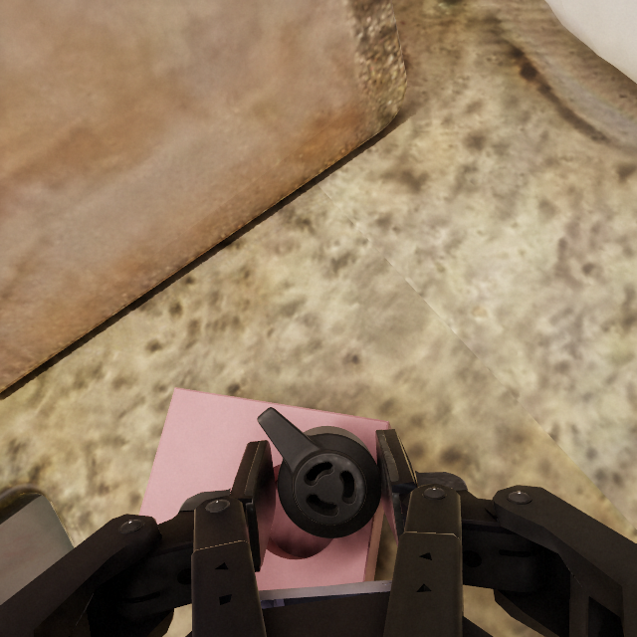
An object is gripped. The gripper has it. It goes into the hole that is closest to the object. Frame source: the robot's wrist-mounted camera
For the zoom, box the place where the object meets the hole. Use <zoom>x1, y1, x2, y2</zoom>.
<zoom>190, 367, 460, 637</zoom>
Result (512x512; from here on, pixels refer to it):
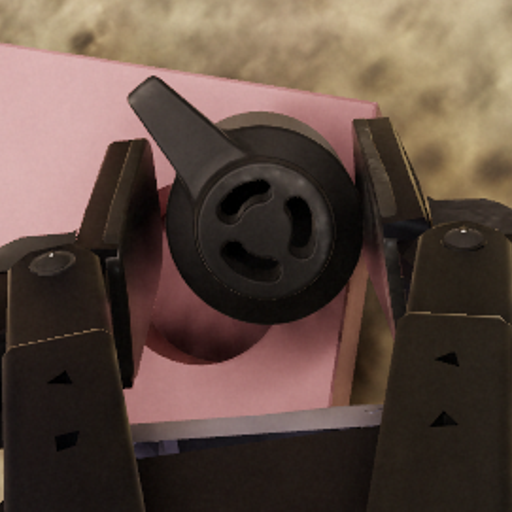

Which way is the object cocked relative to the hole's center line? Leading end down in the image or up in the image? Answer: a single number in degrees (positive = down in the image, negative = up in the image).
-14

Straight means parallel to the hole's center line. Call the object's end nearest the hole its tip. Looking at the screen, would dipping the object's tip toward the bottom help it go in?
Yes

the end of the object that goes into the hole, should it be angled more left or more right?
right

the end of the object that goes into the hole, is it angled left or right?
left

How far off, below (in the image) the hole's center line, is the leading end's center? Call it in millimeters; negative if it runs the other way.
-11.5

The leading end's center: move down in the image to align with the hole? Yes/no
Yes

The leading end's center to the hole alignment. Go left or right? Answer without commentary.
Left
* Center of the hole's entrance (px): (198, 268)
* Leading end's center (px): (261, 197)
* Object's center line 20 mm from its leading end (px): (265, 216)
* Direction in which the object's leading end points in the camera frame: [-0.01, 0.13, 0.99]
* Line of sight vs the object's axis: 8 degrees
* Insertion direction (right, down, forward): [0.19, 0.36, 0.91]

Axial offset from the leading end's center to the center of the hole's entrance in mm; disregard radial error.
Hard to tell when looking along the axis: about 0 to 19 mm. A look from the side would settle it.
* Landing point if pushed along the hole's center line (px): (266, 200)
